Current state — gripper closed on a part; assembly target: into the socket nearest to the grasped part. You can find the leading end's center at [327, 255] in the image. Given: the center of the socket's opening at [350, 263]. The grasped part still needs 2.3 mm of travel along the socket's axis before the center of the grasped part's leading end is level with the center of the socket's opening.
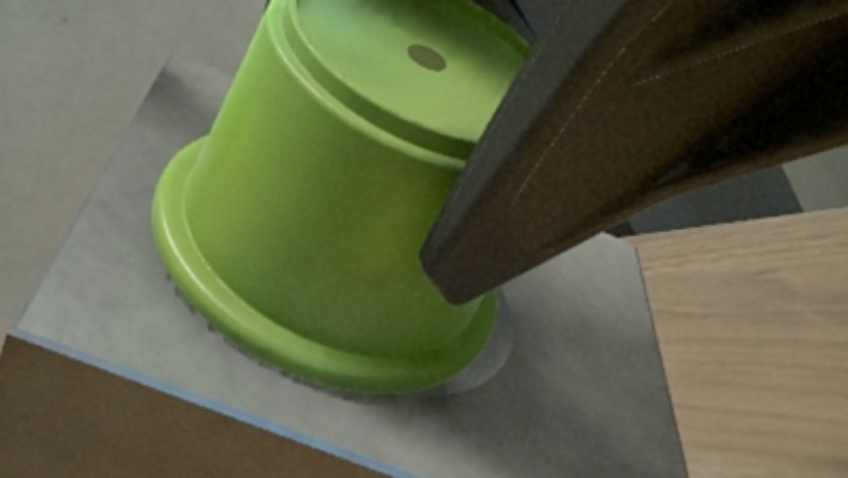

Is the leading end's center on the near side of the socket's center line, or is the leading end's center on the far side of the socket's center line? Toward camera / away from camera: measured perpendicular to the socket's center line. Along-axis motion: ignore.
Near side
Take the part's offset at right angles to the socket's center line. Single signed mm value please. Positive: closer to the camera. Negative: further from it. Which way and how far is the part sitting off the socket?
4.4
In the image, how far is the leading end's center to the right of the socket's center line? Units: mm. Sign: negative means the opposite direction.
-3.4
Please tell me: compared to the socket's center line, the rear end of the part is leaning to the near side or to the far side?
Near side
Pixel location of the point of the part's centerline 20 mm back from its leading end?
[382, 145]
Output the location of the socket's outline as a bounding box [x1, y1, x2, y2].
[174, 154, 513, 396]
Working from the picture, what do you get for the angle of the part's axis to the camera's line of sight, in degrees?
52°
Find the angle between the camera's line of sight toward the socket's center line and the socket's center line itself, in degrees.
58°
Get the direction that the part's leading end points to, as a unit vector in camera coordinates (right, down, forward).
[-0.37, 0.70, 0.61]
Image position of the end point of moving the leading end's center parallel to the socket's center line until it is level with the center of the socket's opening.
[321, 267]
